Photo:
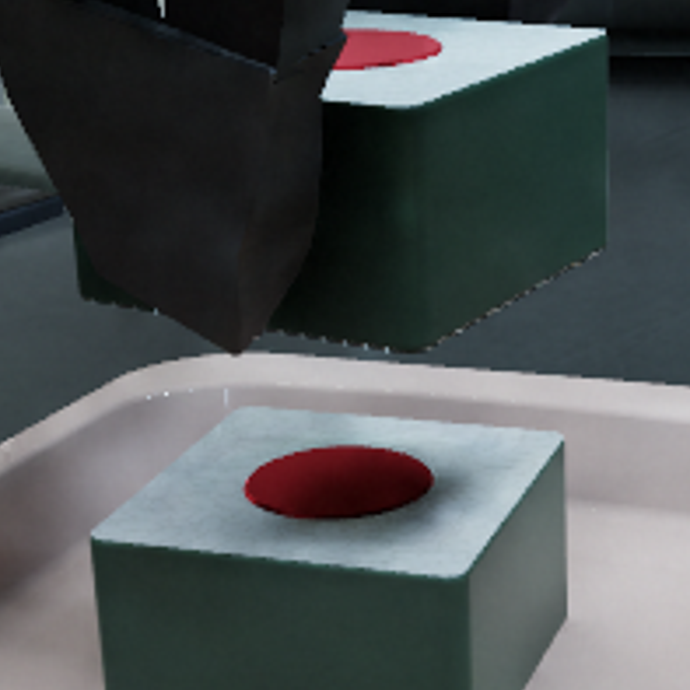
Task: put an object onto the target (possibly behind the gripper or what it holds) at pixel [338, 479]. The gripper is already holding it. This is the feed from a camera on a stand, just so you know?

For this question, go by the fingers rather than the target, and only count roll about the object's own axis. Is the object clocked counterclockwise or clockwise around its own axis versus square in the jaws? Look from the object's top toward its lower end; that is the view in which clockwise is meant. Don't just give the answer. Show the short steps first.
Across its lower end, its midline runs from (192, 251) to (525, 299)
Square in the fingers, that would run from (179, 257) to (535, 292)
So it's rolled about 7° clockwise
Answer: Clockwise
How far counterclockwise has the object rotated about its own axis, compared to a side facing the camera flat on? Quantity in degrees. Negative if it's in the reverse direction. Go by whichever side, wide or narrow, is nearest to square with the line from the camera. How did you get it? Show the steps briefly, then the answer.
Across its lower end, its midline runs from (192, 251) to (525, 299)
Square to the camera, that would run from (152, 283) to (547, 265)
So it's rolled about 34° clockwise
Answer: -34
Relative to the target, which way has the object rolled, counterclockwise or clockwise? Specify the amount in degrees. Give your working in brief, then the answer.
Across its lower end, its midline runs from (192, 251) to (525, 299)
Matched to the target, that would run from (171, 262) to (541, 287)
So it's rolled about 12° clockwise
Answer: 12 deg clockwise
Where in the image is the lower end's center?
(351, 274)
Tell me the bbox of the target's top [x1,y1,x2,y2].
[78, 401, 571, 576]
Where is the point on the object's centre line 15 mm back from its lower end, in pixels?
(343, 117)
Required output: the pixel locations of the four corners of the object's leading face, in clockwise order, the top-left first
(70, 302), (298, 206), (615, 247), (418, 361)
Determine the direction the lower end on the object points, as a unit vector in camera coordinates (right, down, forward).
[0.03, 0.94, 0.33]
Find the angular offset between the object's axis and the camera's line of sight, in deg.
73
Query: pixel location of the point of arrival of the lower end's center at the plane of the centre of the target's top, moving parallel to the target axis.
(361, 484)
